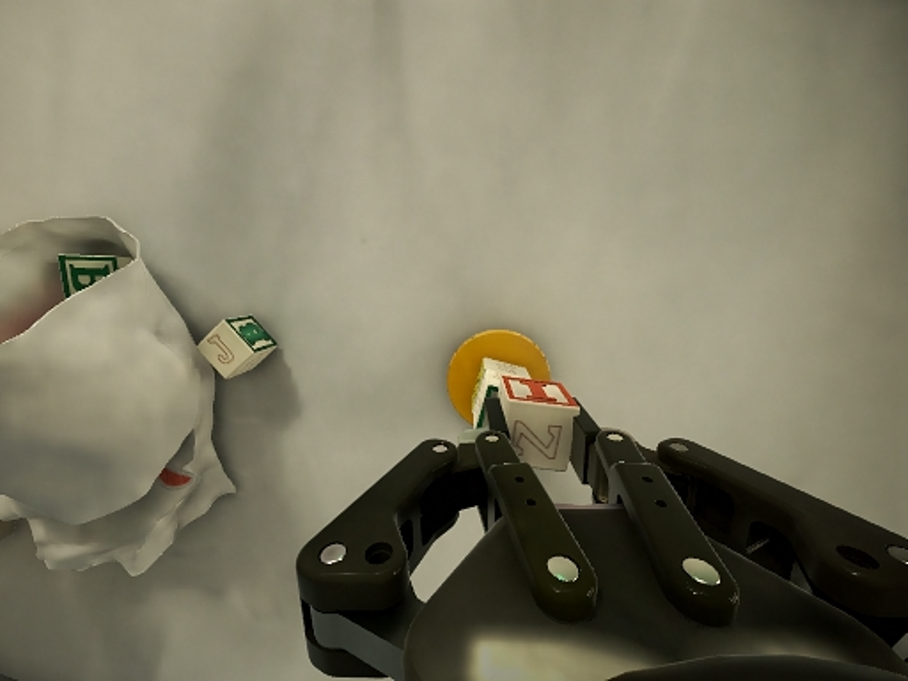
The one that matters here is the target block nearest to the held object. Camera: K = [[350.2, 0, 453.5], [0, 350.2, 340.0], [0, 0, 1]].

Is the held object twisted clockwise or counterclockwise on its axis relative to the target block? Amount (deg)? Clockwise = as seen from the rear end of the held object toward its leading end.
Counterclockwise, 7°

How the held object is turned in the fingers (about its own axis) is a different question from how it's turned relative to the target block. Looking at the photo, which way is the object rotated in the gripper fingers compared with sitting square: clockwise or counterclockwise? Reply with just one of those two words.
clockwise

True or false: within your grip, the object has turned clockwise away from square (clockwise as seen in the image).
True

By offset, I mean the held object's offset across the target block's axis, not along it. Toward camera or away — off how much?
4.7 mm toward the camera.

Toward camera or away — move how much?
4.7 mm away from the camera.

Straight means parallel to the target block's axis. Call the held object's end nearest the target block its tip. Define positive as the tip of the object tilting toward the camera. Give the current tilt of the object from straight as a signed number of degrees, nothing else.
3

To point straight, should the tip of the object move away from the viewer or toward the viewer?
away

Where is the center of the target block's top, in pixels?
(508, 418)

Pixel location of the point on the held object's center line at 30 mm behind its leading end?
(538, 436)

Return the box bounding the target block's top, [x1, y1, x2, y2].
[472, 383, 545, 451]

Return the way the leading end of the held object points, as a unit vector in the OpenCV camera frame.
[0.03, -0.23, 0.97]

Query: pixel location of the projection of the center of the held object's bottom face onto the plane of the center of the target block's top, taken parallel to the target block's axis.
(524, 404)
